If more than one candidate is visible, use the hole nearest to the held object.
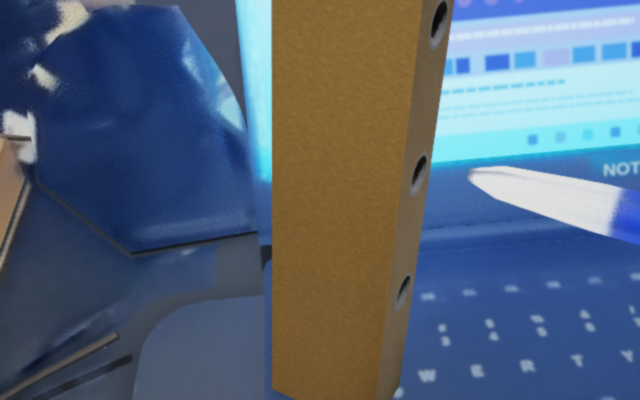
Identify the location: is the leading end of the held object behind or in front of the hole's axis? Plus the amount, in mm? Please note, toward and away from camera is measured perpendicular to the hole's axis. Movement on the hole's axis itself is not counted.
3.9 mm in front
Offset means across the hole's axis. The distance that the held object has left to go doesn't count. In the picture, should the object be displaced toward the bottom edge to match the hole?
Yes
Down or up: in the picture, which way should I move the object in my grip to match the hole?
down
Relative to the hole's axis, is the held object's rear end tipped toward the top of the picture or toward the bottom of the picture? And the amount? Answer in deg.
1° up
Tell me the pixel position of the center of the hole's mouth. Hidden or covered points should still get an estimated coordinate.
(419, 174)
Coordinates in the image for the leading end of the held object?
(468, 174)
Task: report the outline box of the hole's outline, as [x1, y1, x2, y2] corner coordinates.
[411, 155, 426, 193]
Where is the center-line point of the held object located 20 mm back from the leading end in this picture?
(548, 194)
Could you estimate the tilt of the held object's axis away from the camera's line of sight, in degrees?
76
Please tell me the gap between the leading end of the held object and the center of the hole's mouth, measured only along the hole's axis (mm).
13.5
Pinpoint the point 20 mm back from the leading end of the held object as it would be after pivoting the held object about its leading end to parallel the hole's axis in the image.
(548, 196)
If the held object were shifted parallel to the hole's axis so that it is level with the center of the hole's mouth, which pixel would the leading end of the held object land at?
(419, 160)
